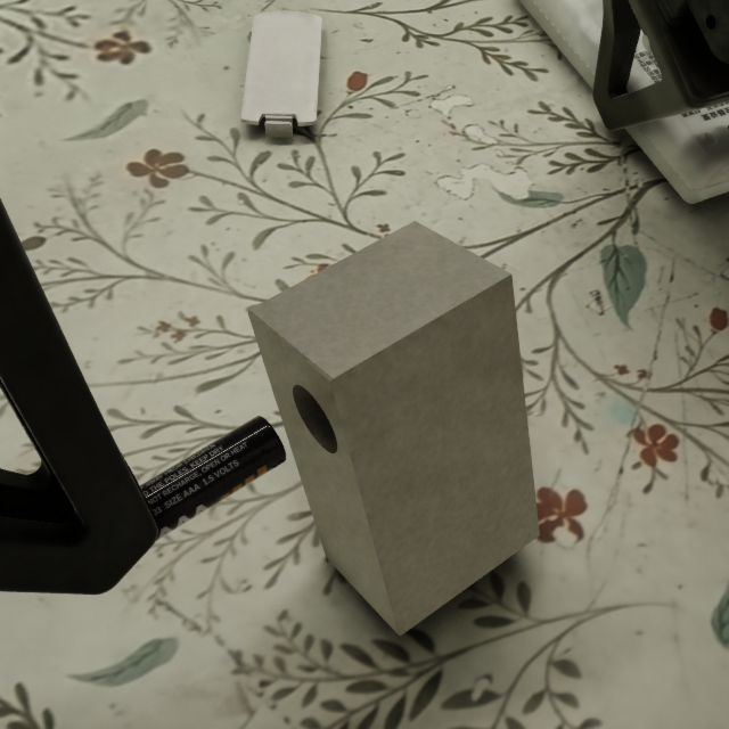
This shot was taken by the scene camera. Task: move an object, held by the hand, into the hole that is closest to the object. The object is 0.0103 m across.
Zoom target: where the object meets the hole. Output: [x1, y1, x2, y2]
[150, 330, 400, 580]
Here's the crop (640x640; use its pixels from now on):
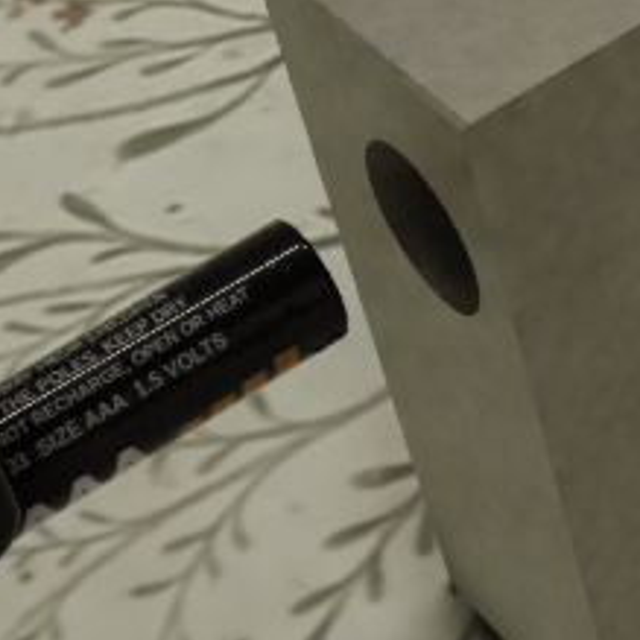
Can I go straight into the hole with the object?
Yes. It's lined up and straight, so slide it straight in.
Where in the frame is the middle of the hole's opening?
[421, 228]
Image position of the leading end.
[317, 273]
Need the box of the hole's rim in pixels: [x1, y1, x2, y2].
[365, 139, 480, 315]
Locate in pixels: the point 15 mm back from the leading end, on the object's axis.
[146, 377]
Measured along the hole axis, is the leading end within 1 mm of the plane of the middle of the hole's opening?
No
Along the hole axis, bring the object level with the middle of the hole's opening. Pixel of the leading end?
[417, 213]
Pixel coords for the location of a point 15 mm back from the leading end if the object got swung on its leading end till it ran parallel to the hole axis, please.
[145, 375]
